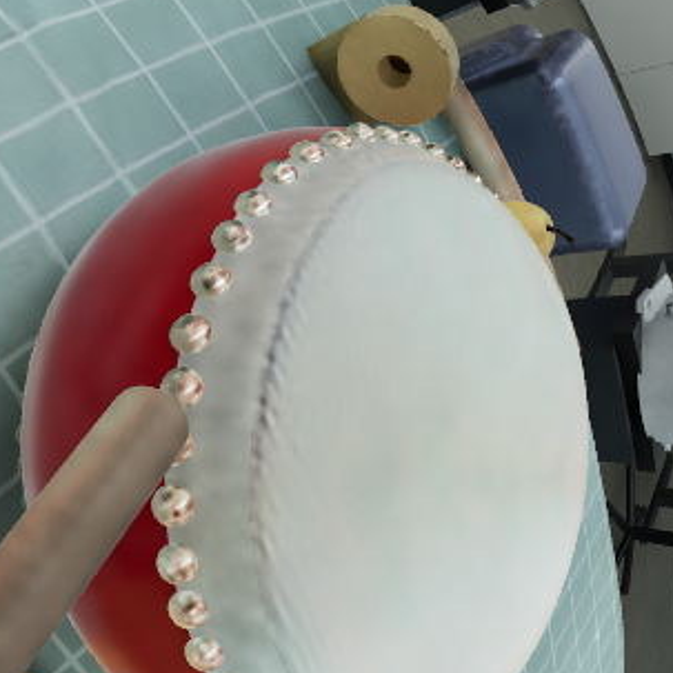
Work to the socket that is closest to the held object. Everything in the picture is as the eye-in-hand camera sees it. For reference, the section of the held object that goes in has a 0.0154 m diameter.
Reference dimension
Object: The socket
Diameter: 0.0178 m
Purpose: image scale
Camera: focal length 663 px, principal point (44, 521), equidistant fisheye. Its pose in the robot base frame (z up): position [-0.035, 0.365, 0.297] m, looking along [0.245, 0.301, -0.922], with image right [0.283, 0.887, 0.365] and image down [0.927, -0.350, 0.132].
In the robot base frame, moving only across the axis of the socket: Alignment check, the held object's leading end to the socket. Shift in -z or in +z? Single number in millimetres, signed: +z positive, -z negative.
-4
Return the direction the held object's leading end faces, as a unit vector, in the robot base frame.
[-0.43, 0.87, -0.22]
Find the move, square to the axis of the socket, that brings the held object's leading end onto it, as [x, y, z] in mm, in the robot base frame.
[0.4, -1.2, -4.5]
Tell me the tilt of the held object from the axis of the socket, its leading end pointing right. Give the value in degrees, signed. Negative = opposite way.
1
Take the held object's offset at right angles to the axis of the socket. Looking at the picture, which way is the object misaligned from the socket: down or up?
Up
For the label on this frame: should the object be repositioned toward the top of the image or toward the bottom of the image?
Bottom
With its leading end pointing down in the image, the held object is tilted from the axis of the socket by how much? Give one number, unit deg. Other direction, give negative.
-3
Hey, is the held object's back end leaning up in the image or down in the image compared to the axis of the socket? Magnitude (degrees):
down, 3°
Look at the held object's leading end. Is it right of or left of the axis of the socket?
right
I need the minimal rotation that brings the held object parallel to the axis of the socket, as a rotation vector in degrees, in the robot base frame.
[-3, -2, -1]
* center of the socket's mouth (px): (394, 71)
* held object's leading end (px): (161, 407)
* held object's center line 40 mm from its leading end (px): (37, 572)
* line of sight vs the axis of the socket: 17°
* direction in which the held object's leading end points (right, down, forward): [0.57, -0.74, 0.36]
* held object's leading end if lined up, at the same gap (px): (144, 411)
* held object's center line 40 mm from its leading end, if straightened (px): (42, 570)
